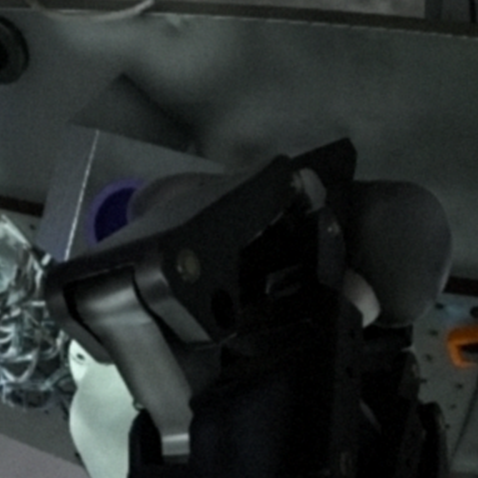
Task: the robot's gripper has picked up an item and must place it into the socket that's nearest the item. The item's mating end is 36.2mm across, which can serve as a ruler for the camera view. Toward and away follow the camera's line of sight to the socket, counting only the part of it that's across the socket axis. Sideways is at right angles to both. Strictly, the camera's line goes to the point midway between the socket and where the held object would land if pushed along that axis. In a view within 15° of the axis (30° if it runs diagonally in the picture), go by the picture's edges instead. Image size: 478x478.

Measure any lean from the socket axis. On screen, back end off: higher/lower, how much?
Higher, 5°
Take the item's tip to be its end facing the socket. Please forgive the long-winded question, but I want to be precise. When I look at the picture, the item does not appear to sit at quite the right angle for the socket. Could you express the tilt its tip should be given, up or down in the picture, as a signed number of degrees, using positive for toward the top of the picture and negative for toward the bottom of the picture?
+5°
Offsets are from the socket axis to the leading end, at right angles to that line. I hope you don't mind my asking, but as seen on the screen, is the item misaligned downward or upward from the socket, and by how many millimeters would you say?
Upward, 9.6 mm
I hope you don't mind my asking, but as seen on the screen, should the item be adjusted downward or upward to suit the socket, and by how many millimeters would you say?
Downward, 9.6 mm
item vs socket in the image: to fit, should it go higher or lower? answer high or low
low
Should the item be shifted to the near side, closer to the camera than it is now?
No
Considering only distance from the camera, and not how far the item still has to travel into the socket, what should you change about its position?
Move it farther from the camera
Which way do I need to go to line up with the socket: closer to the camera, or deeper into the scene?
Deeper into the scene.
